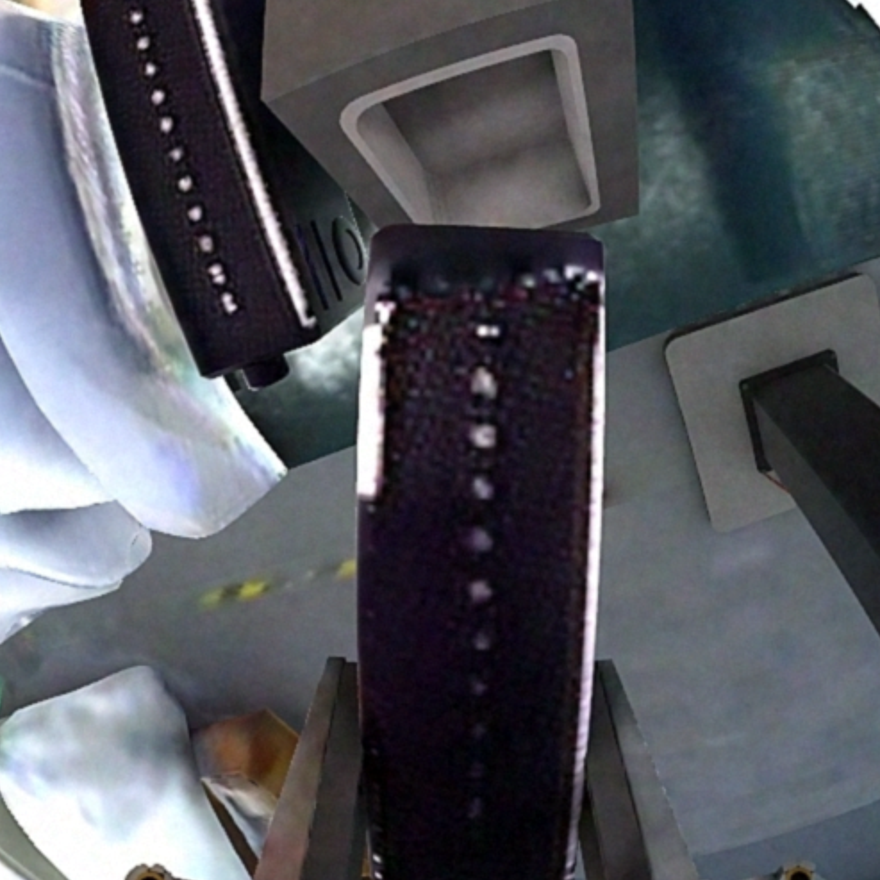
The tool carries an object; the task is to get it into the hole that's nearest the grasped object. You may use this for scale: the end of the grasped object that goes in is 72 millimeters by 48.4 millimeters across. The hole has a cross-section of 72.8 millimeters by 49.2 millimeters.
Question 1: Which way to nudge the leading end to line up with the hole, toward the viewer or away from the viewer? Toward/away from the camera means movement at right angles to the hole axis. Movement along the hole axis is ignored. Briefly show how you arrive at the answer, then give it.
Leading end at [480, 273], hole at [491, 166]
Gap along the axis ≈ 26.4 mm
Pushed straight in, it lands at [462, 190]
Its miss has a component of 17.1 px away from the viewer
Scale that way ≈ 2.09 px/mm
Offset = 17.1 / 2.09 = 8.2 mm
Answer: toward
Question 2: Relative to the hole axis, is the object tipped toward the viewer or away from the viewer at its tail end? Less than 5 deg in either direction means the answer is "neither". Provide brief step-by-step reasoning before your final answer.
If it were straight, the object would be seen about 64° from end-on
It's seen about 73° from end-on
Its tail end leans 73 - 64 = 9° away from the viewer, so its leading end points toward the viewer
Answer: away
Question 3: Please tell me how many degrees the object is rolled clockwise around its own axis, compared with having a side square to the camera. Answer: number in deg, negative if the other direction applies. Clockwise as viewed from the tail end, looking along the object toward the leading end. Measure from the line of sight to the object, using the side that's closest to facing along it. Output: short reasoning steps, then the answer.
Across its leading end, its midline runs from [388, 271] to [571, 278]
Square to the camera, that would run from [388, 272] to [571, 277]
So it's rolled about 2° clockwise
Answer: 2
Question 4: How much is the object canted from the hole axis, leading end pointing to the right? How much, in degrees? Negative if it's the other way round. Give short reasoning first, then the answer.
Leading end at [480, 273]
50 mm back along its center line: [474, 471]
If it were straight, that would be at [521, 466]
The difference has a component of 49.9 px to the left
At about 4.17 px/mm, that's 49.9 / 4.17 = 12.0 mm
Its tail end leans asin(12.0 / 50) = 14° that way, so its leading end points to the right
Answer: 14
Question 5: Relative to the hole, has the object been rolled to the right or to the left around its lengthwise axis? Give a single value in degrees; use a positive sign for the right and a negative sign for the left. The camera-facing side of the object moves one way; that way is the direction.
16
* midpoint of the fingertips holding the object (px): [470, 684]
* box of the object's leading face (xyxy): [369, 220, 604, 309]
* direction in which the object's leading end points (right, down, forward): [0.03, -1.00, 0.06]
